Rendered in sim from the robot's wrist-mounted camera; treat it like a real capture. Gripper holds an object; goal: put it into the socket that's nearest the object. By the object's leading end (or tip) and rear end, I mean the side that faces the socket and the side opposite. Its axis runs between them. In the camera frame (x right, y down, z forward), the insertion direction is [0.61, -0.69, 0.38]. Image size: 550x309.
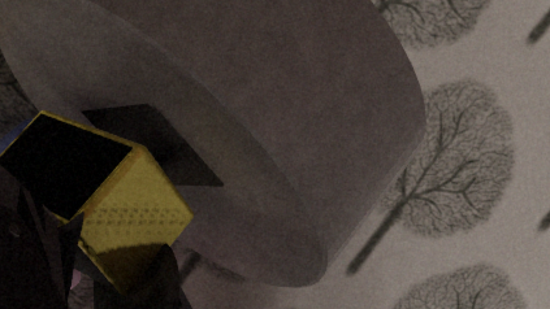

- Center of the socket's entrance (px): (149,146)
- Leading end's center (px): (119,159)
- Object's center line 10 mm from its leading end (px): (87,196)
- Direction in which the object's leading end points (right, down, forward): [0.61, -0.71, 0.35]
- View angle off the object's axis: 74 degrees
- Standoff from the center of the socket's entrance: 7 mm

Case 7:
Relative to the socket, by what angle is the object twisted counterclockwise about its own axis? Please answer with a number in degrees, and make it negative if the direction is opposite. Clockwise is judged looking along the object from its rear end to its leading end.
-19

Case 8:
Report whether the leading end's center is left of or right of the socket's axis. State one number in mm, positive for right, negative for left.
-3

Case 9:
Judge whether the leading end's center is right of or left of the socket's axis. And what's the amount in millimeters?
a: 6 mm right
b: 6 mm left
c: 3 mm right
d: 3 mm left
d

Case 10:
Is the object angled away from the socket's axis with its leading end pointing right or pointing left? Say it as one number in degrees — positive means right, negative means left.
-1

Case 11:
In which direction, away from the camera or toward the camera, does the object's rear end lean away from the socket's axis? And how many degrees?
1 degree away

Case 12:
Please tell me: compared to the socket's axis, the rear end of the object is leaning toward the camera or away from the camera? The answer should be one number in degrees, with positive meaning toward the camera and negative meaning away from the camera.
-1

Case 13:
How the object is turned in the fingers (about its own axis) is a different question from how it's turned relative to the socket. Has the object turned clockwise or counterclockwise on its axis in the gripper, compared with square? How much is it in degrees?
10 degrees clockwise

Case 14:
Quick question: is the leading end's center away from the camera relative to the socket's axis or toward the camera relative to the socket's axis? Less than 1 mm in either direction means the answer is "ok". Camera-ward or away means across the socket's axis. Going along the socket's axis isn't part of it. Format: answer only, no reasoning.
Toward
